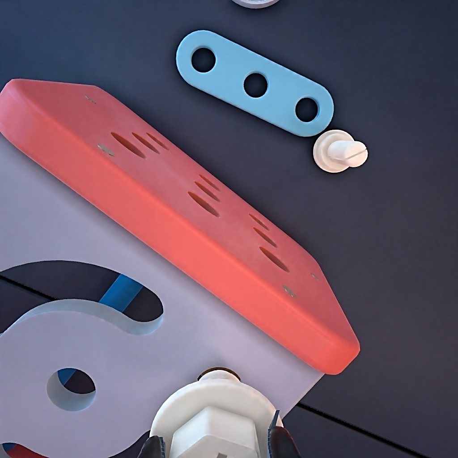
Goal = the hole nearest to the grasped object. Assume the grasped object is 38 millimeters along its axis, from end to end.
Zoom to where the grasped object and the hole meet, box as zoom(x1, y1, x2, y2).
zoom(120, 288, 290, 458)
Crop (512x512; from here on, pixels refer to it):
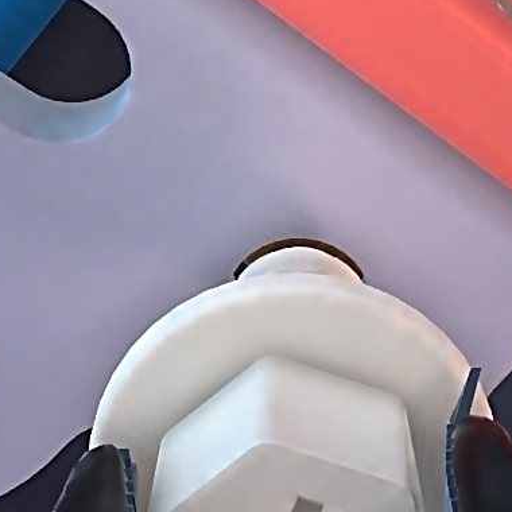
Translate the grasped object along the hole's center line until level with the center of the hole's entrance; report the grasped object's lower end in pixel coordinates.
x=296, y=270
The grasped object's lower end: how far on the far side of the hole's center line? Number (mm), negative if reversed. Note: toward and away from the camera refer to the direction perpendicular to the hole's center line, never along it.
-4
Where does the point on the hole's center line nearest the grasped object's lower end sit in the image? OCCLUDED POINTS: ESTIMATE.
x=297, y=336
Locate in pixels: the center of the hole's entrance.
x=298, y=304
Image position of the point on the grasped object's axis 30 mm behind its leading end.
x=288, y=505
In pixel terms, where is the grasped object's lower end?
x=295, y=301
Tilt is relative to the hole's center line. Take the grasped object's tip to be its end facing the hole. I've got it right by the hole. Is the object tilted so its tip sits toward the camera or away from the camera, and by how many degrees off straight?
Tip away from the camera, 4°
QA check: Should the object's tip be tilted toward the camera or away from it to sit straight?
The tip should be tilted 4° toward the camera.
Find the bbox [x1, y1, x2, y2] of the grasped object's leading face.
[232, 241, 359, 360]
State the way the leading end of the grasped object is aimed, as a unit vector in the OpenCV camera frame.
[-0.01, -0.15, 0.99]
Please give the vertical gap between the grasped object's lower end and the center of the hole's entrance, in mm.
5 mm
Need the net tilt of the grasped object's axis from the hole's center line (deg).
4°
